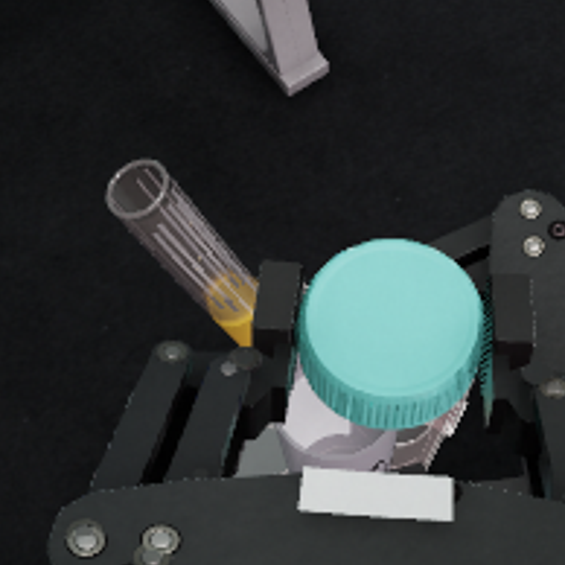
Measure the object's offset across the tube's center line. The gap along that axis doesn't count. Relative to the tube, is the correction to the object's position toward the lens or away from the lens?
Toward the lens
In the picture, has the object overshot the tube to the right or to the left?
It has overshot to the right.
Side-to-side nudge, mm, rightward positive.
-10.0 mm
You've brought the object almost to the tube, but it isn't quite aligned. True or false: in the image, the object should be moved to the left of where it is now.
True
